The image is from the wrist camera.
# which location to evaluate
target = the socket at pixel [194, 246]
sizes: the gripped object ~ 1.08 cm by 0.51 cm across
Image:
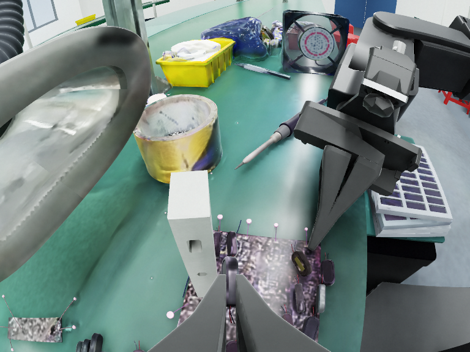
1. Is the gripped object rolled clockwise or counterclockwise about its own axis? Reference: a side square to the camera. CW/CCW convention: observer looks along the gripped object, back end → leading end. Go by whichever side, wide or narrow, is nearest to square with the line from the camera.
clockwise
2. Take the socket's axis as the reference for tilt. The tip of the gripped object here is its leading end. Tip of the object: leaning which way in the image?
Right
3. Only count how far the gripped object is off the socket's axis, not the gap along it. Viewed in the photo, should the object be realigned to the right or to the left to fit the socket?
Left
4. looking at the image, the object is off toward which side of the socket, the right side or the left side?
the right side
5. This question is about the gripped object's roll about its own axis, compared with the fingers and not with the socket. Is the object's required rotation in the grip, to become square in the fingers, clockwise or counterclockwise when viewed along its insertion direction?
Counterclockwise
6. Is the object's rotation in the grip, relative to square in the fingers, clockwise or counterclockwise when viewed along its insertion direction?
Clockwise
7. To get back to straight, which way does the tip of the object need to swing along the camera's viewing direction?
Away from the camera
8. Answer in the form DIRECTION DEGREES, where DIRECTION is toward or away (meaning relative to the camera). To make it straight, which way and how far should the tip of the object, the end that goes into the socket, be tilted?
away 5
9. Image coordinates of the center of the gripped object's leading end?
(229, 257)
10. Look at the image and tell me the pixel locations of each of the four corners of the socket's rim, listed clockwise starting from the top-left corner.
(185, 240), (200, 239), (203, 252), (189, 253)
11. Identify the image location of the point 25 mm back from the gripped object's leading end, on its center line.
(230, 315)
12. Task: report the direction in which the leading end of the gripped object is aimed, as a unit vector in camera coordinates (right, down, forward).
[-0.02, -0.77, 0.63]
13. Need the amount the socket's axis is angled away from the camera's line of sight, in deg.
62°
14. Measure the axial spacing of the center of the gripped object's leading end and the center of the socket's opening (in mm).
6.8 mm
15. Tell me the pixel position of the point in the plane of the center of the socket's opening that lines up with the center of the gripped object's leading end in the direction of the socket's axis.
(227, 243)
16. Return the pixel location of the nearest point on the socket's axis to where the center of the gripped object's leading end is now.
(195, 260)
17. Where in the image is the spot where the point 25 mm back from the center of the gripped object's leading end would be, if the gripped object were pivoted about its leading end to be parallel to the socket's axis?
(236, 313)
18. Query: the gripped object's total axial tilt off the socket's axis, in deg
8°
